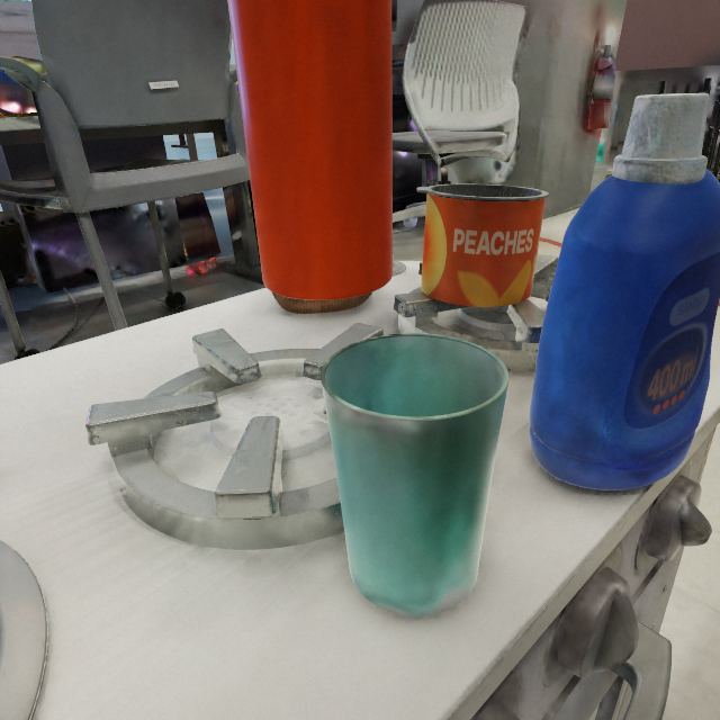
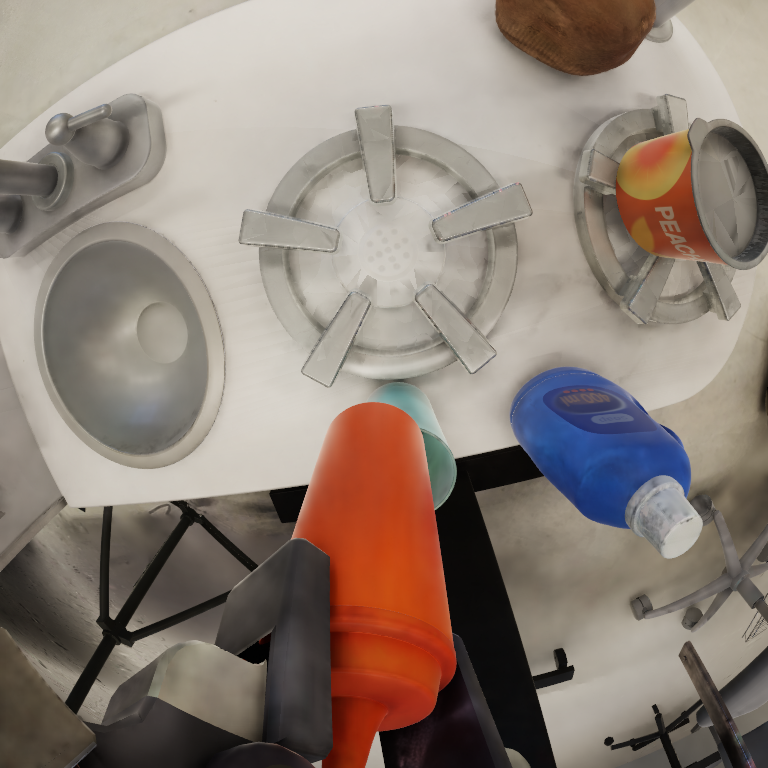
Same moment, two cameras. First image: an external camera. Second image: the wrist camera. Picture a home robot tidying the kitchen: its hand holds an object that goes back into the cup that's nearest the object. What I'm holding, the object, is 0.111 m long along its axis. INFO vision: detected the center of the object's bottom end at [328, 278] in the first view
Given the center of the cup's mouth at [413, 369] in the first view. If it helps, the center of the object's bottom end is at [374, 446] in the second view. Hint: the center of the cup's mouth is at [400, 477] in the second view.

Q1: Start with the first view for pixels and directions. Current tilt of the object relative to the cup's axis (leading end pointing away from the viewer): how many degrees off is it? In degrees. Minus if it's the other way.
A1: 1
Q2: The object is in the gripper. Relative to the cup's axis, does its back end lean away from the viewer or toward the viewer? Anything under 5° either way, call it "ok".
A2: ok
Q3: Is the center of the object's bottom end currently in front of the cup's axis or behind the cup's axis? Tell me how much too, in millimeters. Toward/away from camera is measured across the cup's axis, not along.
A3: Behind, 16 mm
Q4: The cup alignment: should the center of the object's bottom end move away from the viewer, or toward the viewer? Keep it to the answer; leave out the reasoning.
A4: Toward
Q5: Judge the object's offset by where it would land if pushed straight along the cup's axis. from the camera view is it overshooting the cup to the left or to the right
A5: to the left
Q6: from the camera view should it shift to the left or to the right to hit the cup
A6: to the right
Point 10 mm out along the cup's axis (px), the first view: [413, 333]
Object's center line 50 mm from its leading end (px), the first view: [314, 63]
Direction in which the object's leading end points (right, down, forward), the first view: [0.03, 0.89, 0.45]
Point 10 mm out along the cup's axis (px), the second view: [401, 490]
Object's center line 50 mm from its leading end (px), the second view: [365, 547]
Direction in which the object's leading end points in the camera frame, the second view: [0.02, -0.34, 0.94]
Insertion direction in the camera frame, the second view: [0.01, -0.32, 0.95]
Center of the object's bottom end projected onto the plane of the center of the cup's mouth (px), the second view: [376, 423]
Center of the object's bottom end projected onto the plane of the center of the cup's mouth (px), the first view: [332, 346]
